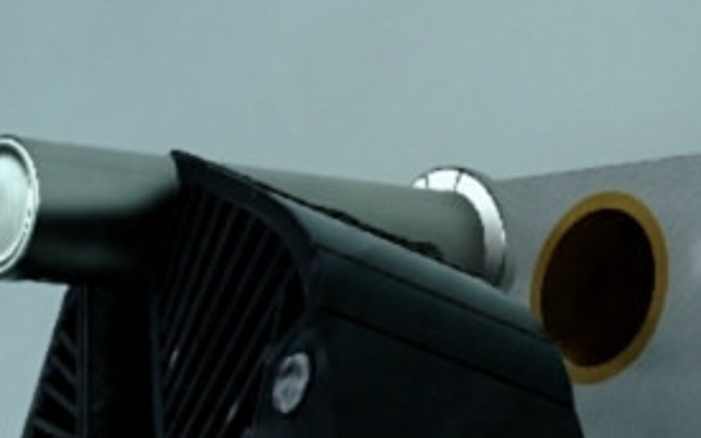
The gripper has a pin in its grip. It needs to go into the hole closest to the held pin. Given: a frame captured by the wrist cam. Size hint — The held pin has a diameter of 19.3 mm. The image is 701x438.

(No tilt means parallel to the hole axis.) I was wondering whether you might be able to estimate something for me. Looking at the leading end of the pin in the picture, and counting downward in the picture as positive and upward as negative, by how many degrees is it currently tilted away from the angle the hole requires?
-7°
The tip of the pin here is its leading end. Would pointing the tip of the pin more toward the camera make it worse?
No
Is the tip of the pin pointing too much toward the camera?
No
